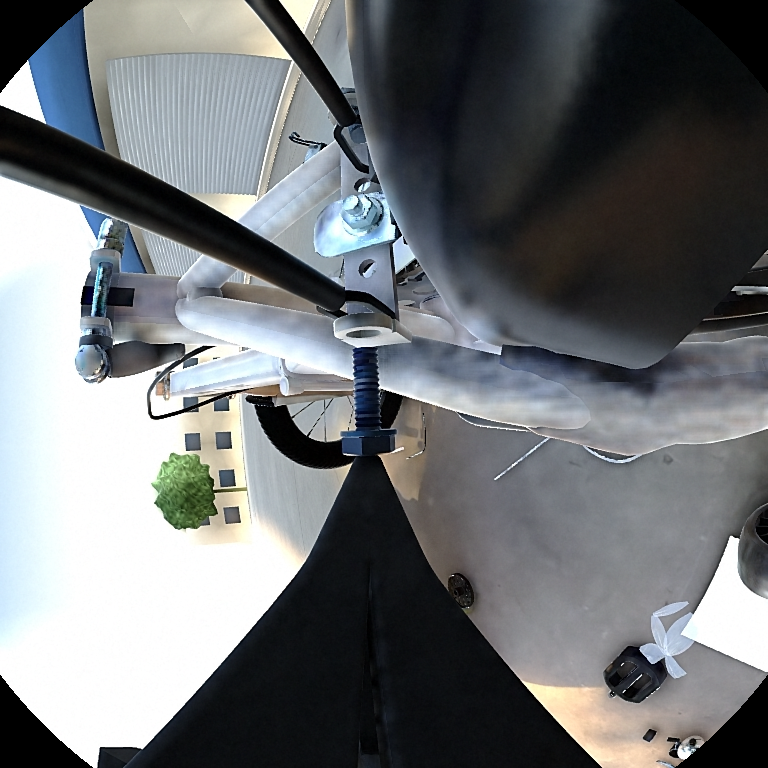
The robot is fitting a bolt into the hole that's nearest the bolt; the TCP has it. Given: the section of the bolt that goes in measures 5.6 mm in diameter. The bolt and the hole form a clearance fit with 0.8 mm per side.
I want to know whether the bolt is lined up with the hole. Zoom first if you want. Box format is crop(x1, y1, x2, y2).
crop(300, 270, 510, 480)
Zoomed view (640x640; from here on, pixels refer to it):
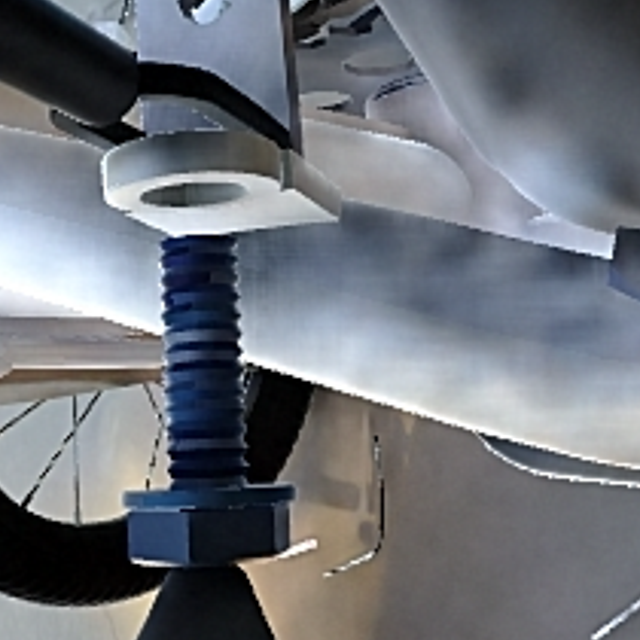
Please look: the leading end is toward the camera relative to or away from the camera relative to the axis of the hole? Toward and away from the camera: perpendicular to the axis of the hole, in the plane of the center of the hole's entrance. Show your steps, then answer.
Leading end at (198, 243), hole at (193, 194)
Gap along the axis ≈ 2.7 mm
Pushed straight in, it lands at (196, 205)
Its miss has a component of 11.1 px away from the camera
Scale that way ≈ 3.42 px/mm
Offset = 11.1 / 3.42 = 3.2 mm
Answer: Away
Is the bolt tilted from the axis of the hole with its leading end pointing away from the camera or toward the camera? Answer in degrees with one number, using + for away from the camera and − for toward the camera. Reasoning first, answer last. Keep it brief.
If it were straight, the bolt would be seen about 79° from end-on
It's seen about 77° from end-on
Its tail end leans 79 - 77 = 2° toward the camera, so its leading end points away from the camera
Answer: 2
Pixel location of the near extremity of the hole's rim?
(193, 181)
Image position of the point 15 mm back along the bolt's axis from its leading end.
(207, 458)
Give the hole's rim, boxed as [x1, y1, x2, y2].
[140, 181, 246, 207]
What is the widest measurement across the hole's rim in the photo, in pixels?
106
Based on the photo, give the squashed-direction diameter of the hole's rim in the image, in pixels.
26
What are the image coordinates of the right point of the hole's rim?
(247, 192)
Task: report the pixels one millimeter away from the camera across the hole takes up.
3.6
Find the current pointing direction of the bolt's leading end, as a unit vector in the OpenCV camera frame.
[-0.05, -0.99, 0.12]
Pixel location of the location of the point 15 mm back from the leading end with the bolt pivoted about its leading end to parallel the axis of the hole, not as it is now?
(209, 458)
